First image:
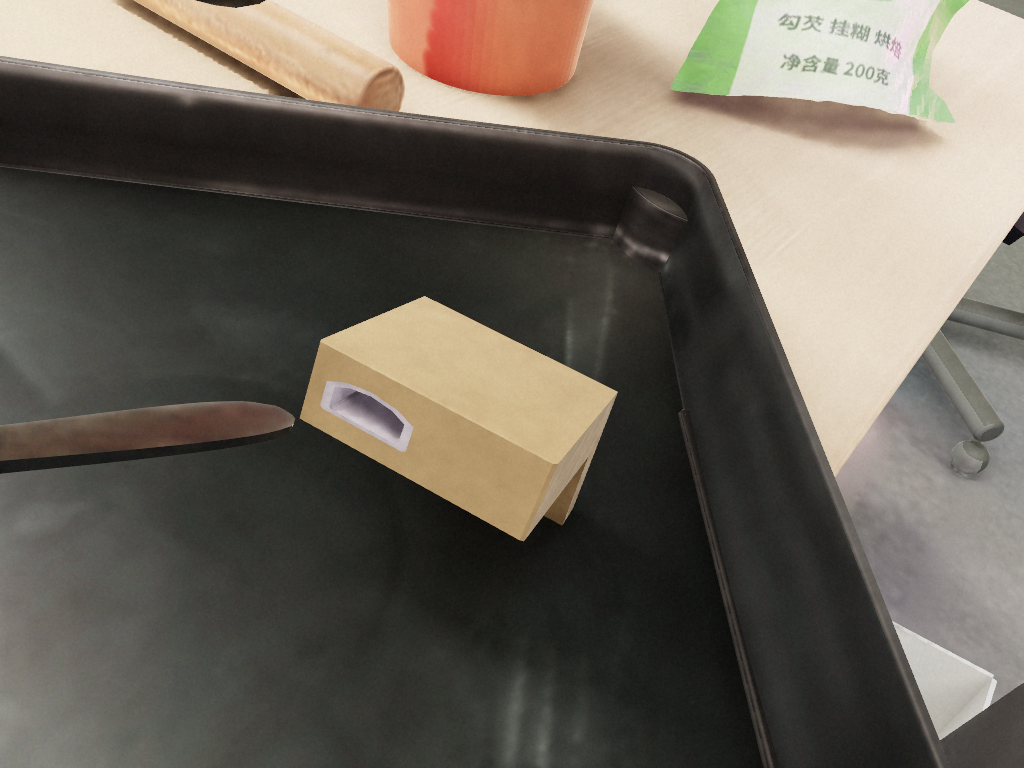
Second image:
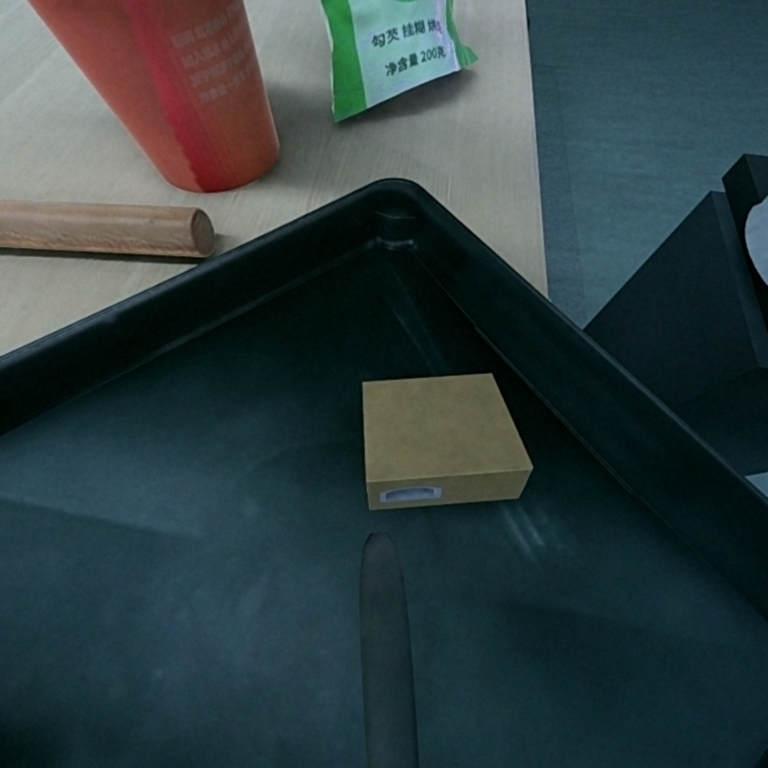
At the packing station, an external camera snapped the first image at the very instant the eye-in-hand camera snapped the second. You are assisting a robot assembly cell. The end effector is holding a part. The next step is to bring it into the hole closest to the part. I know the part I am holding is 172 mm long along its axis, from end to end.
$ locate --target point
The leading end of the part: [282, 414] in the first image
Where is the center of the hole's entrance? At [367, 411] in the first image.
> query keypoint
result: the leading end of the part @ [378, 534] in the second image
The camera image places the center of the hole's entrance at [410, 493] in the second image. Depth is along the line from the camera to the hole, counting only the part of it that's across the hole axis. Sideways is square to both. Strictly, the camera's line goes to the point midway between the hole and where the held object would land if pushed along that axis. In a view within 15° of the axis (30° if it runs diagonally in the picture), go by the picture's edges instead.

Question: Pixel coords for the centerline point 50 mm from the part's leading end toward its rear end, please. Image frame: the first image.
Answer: [51, 437]

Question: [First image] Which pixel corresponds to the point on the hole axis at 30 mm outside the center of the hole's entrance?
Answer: [260, 477]

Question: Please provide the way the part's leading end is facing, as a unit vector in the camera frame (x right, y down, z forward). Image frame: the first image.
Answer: [0.24, -0.02, 0.97]

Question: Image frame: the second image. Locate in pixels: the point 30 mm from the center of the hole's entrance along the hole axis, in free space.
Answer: [426, 610]

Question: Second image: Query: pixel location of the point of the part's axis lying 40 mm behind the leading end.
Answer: [389, 721]

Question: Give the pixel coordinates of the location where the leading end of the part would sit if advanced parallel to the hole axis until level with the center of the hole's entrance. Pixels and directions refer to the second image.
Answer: [376, 499]

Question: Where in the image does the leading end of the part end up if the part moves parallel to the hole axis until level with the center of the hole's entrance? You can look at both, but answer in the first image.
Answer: [317, 396]

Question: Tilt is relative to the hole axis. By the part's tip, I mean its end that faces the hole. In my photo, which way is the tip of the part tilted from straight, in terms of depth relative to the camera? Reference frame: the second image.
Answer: Away from the camera

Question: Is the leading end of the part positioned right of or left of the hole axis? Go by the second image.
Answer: left

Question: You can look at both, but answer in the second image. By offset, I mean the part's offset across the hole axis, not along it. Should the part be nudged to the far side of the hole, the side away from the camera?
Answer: No

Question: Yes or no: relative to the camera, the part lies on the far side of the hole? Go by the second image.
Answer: Yes
